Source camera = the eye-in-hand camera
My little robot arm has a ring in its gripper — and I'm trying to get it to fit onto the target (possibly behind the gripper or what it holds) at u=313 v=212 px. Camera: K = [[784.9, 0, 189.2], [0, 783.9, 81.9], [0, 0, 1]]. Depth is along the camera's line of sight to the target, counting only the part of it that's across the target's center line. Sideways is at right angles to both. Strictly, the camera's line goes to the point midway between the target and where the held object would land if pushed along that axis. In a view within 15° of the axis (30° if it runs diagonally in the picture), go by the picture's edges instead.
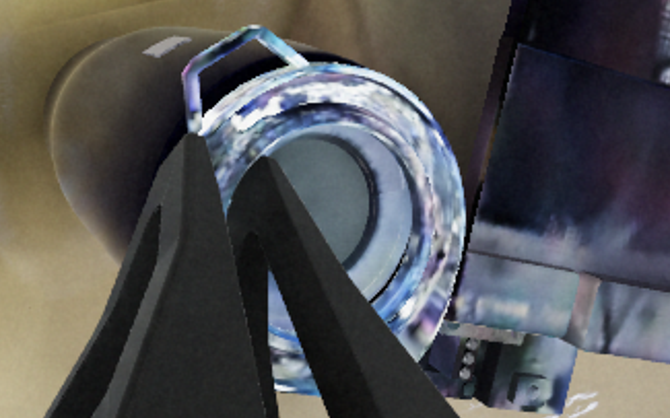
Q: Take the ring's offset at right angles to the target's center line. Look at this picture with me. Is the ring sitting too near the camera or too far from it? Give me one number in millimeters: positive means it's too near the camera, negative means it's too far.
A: +5.5 mm

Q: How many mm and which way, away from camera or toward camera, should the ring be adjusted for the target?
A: 5.5 mm away from the camera.

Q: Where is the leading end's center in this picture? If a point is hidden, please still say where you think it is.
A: x=307, y=219

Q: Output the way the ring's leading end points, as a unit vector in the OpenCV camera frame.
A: [-0.30, -0.10, 0.95]

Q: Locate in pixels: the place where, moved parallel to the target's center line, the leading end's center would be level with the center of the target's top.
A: x=290, y=210

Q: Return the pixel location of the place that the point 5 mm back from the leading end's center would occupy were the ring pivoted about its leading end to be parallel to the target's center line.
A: x=317, y=225
